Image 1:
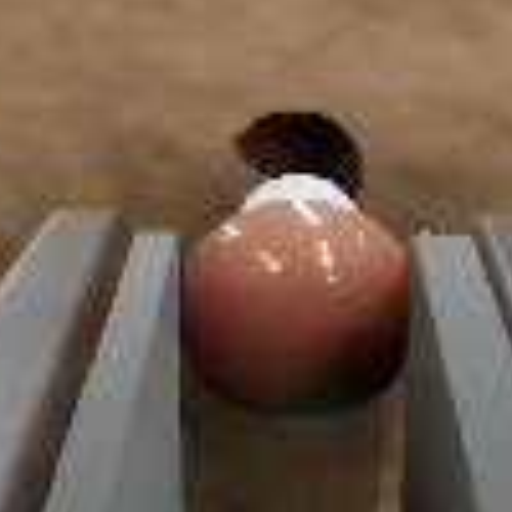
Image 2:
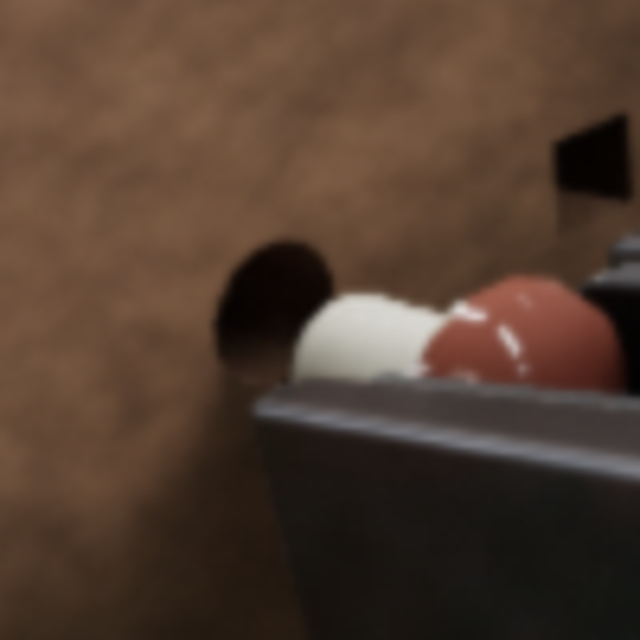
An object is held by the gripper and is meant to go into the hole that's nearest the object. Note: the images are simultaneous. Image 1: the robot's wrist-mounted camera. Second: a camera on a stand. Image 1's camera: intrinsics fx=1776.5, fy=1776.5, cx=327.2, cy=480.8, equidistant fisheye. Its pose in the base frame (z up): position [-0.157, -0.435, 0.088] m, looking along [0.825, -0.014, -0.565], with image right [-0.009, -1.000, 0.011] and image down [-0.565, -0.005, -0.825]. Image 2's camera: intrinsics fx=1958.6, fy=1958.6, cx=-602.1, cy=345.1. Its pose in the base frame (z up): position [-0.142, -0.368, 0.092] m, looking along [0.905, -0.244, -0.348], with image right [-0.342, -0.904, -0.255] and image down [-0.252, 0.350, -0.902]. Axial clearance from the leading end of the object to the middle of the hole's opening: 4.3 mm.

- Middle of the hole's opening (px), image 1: [293, 173]
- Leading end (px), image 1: [298, 231]
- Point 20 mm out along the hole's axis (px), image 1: [290, 351]
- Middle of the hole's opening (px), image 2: [274, 313]
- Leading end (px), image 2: [346, 359]
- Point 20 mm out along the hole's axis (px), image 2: [626, 425]
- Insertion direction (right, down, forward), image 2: [-0.34, -0.25, 0.91]
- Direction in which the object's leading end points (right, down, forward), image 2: [-0.35, -0.25, 0.90]
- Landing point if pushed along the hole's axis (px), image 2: [281, 337]
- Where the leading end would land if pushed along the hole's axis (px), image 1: [299, 197]
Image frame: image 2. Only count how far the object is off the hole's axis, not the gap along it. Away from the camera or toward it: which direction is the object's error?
Away from the camera.
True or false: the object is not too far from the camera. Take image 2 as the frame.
False
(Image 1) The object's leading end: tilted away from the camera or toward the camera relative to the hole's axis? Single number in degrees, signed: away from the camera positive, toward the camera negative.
-0.1
